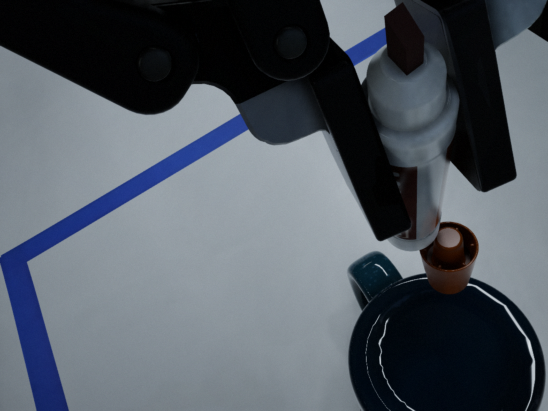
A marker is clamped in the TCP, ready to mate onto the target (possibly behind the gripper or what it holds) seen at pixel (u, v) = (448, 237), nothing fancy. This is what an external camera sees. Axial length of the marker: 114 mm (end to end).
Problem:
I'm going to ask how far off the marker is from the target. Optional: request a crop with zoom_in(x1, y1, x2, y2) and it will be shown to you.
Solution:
zoom_in(340, 130, 500, 290)
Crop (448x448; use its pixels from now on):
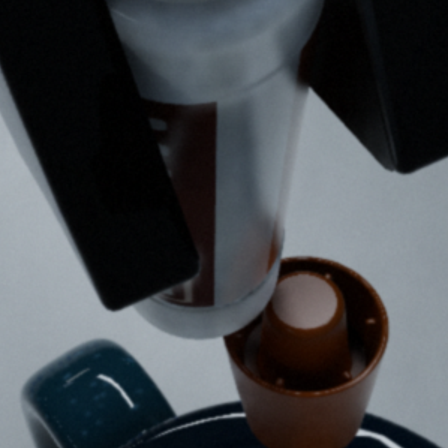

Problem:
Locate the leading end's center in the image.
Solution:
(197, 264)

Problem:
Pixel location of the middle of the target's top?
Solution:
(304, 301)

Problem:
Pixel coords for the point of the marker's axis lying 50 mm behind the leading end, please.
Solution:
(193, 128)

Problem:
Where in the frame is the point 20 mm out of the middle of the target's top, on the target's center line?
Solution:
(304, 208)

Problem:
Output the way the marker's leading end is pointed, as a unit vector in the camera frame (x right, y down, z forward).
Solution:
[0.24, 0.26, 0.93]

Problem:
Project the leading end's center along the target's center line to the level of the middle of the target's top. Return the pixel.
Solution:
(199, 280)

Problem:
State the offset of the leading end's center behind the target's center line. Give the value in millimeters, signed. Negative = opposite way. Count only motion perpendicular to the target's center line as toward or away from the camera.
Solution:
3.3

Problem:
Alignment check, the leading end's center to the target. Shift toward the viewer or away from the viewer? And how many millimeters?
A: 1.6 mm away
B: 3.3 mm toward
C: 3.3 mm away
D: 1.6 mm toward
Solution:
B

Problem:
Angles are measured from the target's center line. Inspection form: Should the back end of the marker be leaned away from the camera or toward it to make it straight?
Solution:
The back end should be leaned 17° away from the camera.

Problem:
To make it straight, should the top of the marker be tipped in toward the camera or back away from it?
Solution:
It should be tipped 17 degrees back away from the camera.

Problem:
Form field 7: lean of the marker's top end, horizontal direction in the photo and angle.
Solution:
Right, 2°

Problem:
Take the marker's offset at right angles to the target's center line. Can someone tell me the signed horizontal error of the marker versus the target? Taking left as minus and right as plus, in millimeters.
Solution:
-11.6 mm

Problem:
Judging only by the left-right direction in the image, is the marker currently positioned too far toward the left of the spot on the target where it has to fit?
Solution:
Yes
